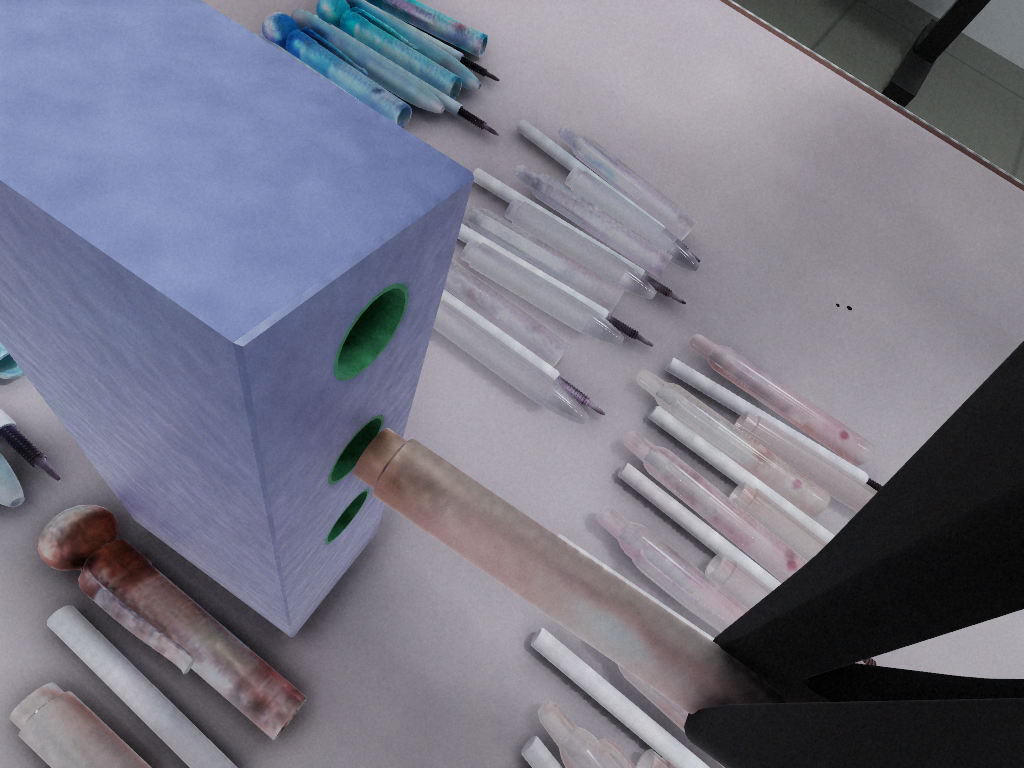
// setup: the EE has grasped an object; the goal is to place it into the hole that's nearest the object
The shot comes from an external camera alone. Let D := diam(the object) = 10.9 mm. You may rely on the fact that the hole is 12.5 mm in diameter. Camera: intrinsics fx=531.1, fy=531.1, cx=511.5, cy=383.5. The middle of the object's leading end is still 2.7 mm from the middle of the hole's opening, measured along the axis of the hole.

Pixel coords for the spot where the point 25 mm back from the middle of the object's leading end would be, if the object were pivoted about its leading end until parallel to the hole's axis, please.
[498, 540]
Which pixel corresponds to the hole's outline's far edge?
[364, 454]
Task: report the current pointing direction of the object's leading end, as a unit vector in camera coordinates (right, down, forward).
[-0.83, -0.55, 0.06]
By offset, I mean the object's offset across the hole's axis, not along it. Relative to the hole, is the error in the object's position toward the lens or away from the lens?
Toward the lens
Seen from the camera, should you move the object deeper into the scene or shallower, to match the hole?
Deeper
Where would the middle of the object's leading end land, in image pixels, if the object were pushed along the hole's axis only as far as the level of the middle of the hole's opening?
[357, 442]
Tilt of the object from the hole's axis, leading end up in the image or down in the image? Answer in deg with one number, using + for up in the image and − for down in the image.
-1
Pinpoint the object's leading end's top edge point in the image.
[388, 428]
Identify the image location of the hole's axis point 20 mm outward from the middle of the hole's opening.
[455, 518]
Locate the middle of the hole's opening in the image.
[357, 449]
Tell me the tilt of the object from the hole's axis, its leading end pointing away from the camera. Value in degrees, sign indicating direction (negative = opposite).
-1
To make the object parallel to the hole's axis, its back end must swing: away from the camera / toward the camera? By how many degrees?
Toward, 1°
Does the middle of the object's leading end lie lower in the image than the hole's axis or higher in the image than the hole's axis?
Higher
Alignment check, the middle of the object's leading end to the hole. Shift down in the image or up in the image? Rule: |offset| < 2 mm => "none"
none
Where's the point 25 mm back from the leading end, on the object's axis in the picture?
[499, 538]
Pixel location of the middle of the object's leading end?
[371, 451]
